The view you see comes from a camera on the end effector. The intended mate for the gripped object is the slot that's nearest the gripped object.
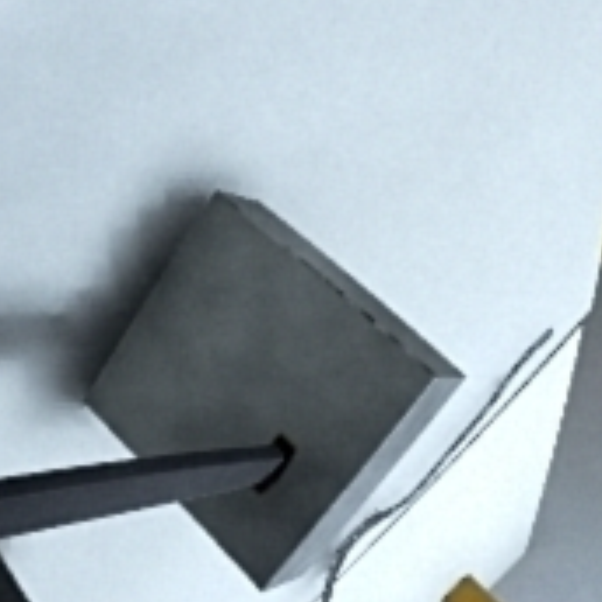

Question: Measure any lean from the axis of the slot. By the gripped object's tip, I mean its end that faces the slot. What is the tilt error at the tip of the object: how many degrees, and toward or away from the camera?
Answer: 4° toward the camera

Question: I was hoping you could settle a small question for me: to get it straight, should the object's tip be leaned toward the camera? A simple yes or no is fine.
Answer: No

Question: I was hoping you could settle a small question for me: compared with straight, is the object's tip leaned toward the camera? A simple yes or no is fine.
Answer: Yes

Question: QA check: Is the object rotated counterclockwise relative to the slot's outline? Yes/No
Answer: No
